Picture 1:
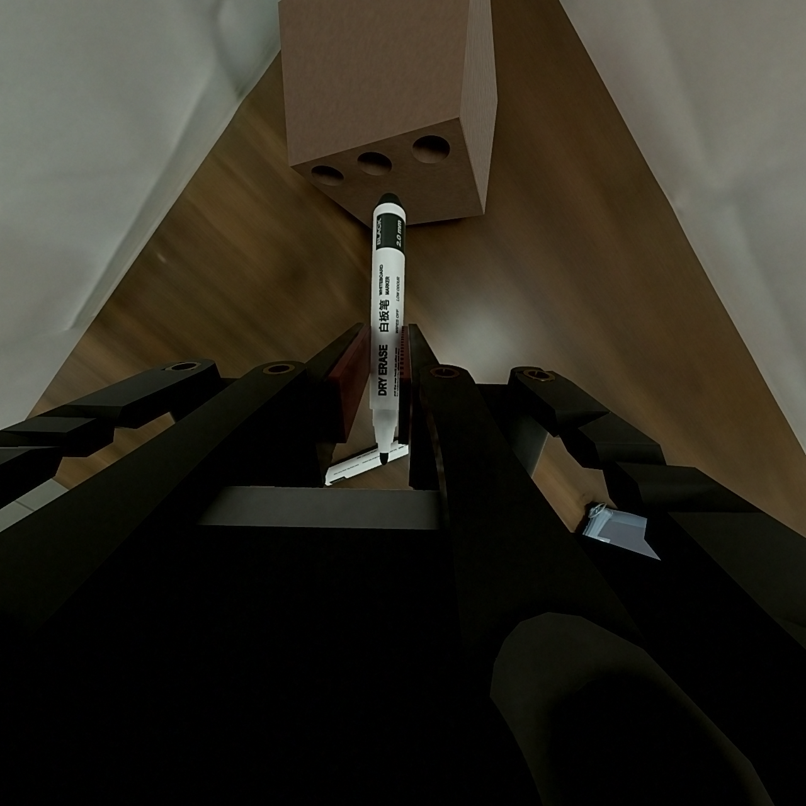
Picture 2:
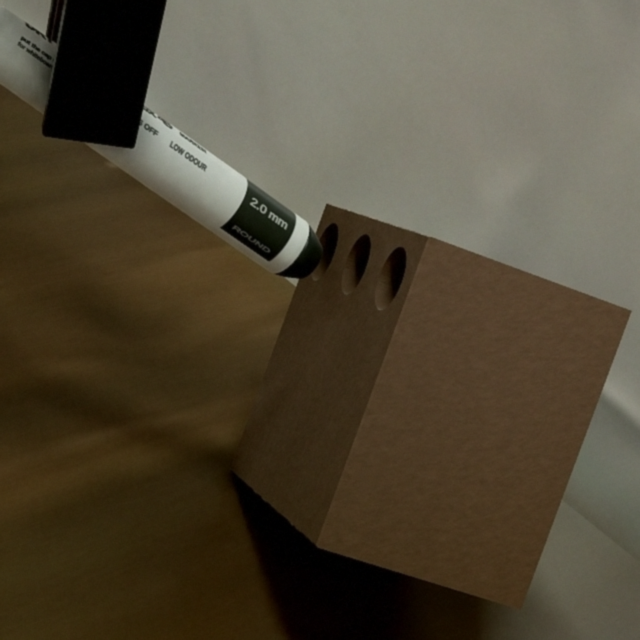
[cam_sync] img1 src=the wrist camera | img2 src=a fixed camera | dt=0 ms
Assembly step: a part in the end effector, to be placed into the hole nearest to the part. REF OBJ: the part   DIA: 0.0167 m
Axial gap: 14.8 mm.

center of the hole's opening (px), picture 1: [374, 164]
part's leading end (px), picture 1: [389, 200]
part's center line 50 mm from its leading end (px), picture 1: [387, 296]
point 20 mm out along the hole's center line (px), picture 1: [374, 211]
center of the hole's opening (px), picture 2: [355, 264]
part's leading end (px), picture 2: [310, 262]
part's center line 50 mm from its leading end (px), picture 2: [166, 161]
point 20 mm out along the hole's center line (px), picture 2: [290, 240]
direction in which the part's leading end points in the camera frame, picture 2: [0.74, 0.51, 0.45]
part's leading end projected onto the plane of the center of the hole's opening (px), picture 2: [359, 280]
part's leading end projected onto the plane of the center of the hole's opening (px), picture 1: [390, 165]

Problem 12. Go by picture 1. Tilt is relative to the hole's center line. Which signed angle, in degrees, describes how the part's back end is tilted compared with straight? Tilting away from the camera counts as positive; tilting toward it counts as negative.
-16.1°

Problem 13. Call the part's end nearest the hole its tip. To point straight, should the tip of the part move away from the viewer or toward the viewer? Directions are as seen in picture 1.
toward

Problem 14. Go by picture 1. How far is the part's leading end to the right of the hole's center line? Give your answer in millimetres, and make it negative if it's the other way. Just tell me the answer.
8.1

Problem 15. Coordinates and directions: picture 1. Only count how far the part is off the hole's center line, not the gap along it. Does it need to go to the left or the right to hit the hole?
left
